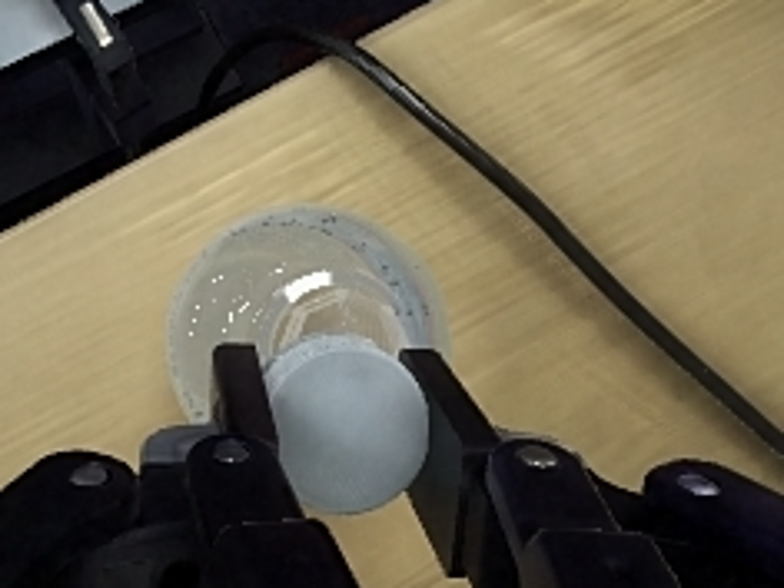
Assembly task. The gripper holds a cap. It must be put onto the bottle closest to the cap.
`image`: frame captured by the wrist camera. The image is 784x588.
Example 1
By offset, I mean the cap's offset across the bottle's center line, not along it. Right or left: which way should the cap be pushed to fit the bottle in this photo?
It should be pushed to the right.
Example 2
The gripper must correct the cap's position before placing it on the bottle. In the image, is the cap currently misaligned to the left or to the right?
To the left
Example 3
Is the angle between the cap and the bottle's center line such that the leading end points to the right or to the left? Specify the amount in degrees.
0°
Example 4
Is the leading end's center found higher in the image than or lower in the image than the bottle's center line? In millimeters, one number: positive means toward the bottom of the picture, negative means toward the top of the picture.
9.8
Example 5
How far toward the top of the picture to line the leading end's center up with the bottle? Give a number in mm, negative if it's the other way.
9.8
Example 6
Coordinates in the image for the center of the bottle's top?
(348, 354)
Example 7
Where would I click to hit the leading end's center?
(331, 415)
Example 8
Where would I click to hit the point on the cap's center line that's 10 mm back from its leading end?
(343, 427)
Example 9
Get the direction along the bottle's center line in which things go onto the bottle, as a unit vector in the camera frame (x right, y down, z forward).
[-0.03, 0.08, 1.00]
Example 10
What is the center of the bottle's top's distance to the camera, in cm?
17.2 cm
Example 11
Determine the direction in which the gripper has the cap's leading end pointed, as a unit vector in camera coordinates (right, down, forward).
[-0.04, 0.00, 1.00]
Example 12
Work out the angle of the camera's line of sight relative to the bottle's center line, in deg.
12°
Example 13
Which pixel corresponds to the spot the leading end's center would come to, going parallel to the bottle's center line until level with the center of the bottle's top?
(322, 409)
